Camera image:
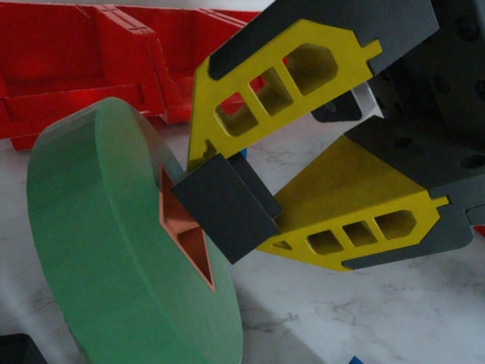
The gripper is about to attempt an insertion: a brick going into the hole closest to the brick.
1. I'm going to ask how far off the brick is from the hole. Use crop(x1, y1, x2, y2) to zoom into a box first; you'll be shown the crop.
crop(140, 110, 380, 350)
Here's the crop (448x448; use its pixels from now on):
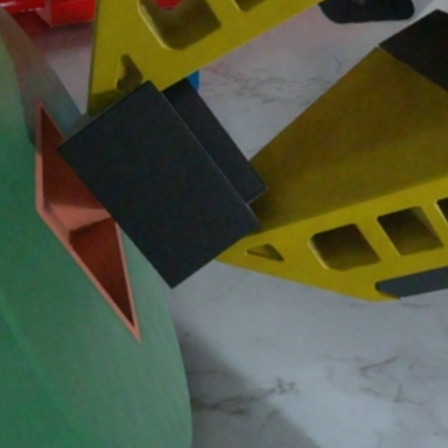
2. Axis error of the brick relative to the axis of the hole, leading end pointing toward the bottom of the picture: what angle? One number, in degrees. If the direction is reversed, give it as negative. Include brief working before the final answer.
Leading end at [119, 195]
20 mm back along its center line: [201, 133]
If it were straight, that would be at [211, 151]
The difference has a component of 20.1 px toward the top of the picture
At about 5.16 px/mm, that's 20.1 / 5.16 = 3.9 mm
Its back end leans asin(3.9 / 20) = 11° that way, so its leading end points toward the bottom of the picture
So: 11
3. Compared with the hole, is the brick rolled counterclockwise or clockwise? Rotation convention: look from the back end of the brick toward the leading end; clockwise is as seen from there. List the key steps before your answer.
Across its leading end, its midline runs from [67, 131] to [167, 254]
Matched to the hole, that would run from [67, 143] to [162, 238]
So it's rolled about 23° clockwise
So: clockwise
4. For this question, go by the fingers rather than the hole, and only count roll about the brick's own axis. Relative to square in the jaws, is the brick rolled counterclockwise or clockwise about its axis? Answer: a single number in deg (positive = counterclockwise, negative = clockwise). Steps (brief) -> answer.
Across its leading end, its midline runs from [67, 131] to [167, 254]
Square in the fingers, that would run from [66, 136] to [166, 247]
So it's rolled about 11° clockwise
So: -11
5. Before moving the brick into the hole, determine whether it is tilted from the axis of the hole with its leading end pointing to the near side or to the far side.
far side
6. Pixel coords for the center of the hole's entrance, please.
[86, 213]
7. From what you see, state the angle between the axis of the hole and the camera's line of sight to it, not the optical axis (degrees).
76
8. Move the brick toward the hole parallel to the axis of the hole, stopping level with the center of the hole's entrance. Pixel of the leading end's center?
[85, 211]
